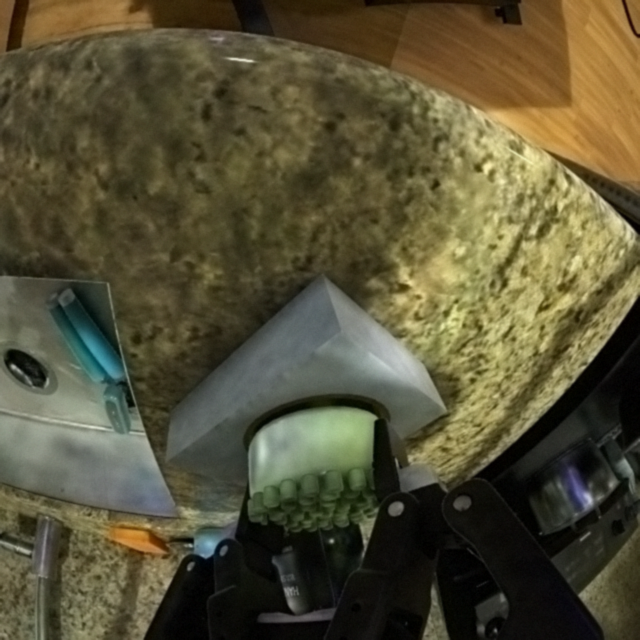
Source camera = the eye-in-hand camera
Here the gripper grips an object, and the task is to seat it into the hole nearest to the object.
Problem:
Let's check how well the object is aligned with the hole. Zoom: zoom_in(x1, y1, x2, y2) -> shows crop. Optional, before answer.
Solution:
zoom_in(200, 320, 480, 600)
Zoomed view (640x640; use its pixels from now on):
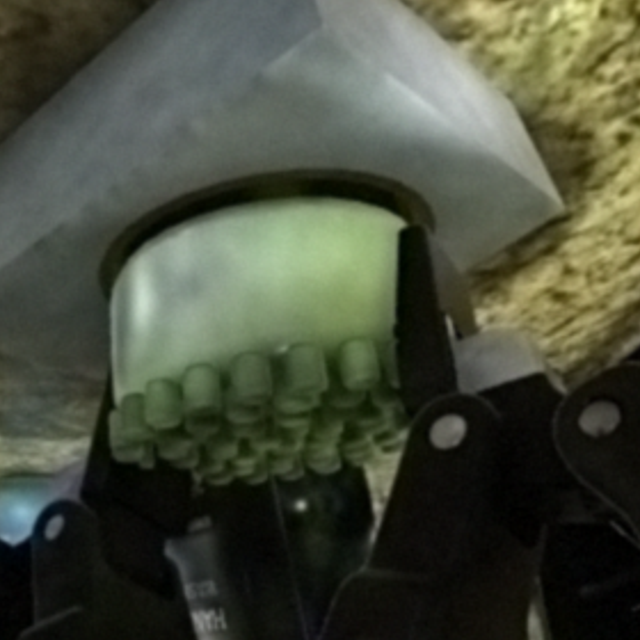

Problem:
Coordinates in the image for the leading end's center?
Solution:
(270, 276)

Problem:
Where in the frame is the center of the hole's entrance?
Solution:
(271, 270)

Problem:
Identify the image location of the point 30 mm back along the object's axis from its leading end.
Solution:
(294, 420)

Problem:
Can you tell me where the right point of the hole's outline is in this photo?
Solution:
(421, 237)

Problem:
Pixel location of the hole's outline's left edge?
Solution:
(118, 296)

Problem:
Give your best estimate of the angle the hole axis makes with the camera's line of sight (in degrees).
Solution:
62°

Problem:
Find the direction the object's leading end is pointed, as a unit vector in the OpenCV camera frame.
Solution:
[-0.15, -0.64, 0.76]

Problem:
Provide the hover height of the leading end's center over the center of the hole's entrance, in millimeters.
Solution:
2 mm

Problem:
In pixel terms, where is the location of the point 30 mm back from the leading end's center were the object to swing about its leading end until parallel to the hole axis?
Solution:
(299, 419)

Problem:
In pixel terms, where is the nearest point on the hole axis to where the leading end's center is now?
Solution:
(273, 281)

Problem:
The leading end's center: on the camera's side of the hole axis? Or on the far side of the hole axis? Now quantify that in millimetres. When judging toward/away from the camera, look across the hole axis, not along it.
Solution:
Camera's side, 3 mm

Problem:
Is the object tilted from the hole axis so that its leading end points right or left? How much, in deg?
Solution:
Right, 2°

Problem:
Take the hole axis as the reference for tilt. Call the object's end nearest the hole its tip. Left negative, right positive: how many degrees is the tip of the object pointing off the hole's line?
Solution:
2°

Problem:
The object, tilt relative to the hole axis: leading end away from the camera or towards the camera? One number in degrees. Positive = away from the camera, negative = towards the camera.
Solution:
0

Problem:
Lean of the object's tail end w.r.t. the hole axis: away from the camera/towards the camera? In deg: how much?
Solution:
0°
